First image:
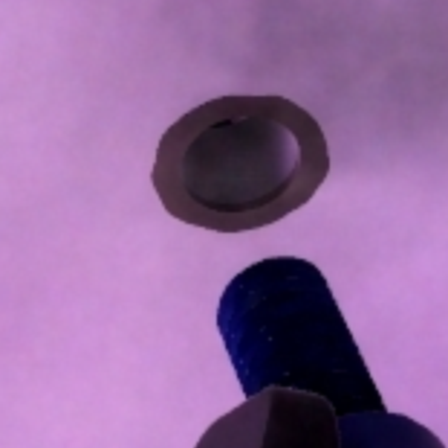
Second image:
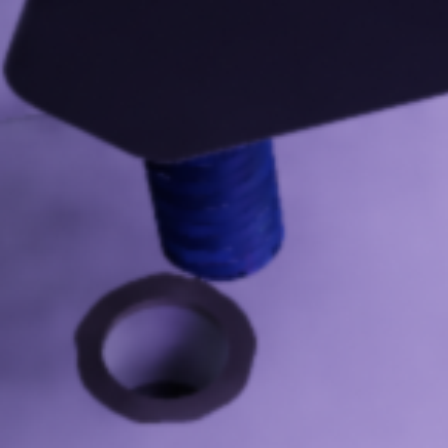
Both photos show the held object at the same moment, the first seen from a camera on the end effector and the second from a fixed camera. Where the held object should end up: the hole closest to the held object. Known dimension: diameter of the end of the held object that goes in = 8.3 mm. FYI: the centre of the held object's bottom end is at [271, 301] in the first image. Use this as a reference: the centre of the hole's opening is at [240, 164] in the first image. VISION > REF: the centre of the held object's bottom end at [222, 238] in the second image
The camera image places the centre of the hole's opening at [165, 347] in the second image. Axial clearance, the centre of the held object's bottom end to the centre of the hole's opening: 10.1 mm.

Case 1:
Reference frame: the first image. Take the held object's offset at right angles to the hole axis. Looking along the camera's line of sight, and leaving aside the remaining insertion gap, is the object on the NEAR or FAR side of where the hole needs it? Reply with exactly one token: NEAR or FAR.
FAR
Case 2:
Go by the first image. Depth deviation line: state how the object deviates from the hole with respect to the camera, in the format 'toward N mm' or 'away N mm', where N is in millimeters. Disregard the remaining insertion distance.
away 3.9 mm
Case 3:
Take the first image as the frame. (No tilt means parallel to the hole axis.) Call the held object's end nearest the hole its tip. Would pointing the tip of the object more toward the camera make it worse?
No
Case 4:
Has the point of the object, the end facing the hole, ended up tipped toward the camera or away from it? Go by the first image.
Away from it
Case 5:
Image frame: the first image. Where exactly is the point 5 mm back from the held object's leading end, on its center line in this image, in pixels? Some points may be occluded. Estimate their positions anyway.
[288, 343]
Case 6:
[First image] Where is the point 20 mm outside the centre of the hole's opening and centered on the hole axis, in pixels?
[295, 360]
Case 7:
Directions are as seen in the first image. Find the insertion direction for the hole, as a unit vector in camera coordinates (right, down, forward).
[-0.20, -0.56, 0.81]
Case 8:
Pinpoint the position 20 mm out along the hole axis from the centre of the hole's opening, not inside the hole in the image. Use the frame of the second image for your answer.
[166, 151]
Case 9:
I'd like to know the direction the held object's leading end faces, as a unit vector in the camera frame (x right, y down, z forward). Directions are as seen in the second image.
[0.19, 0.56, 0.81]
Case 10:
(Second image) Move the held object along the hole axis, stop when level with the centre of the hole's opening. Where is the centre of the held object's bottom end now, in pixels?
[219, 332]
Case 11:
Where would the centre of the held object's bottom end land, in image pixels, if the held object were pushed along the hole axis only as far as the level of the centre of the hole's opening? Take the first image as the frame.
[244, 206]
